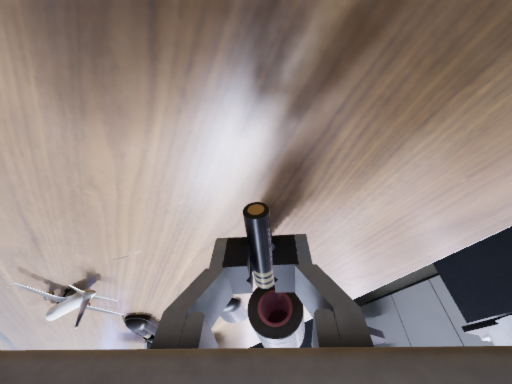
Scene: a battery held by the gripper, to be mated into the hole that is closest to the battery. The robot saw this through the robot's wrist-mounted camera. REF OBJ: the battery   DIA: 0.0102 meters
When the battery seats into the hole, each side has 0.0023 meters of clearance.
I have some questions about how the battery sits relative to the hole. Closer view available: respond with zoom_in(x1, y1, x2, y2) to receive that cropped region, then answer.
zoom_in(180, 190, 330, 340)
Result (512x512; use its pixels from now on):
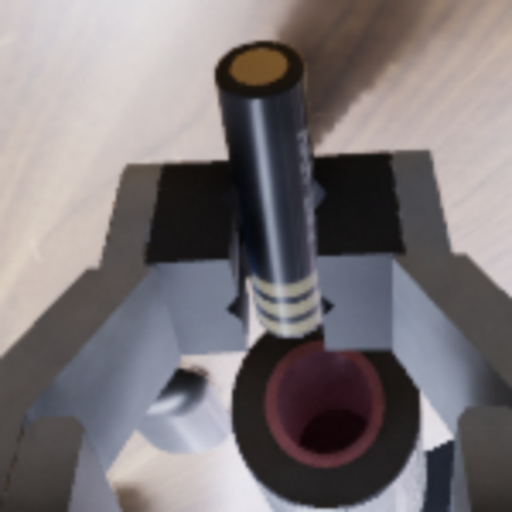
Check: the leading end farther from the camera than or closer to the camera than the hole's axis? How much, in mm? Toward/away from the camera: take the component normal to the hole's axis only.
6.3 mm farther
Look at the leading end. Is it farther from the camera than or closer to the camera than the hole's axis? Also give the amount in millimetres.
6.3 mm farther
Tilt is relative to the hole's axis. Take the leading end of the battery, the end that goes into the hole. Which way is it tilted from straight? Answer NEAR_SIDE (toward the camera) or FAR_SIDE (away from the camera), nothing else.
NEAR_SIDE
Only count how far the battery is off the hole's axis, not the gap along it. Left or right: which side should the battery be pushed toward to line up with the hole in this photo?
right
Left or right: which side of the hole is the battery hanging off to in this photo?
left
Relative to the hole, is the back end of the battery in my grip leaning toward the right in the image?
Yes
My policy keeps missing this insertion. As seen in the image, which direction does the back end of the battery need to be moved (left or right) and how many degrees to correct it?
Left, 6 degrees
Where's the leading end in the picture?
x=291, y=311
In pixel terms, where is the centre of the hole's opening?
x=323, y=400
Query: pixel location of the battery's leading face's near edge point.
x=301, y=342
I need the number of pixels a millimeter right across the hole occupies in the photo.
6.5
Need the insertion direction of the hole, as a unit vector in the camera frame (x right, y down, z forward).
[0.16, 0.70, 0.69]
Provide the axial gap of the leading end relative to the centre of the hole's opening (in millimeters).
18.6
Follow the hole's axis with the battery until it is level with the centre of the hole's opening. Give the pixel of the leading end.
x=307, y=362
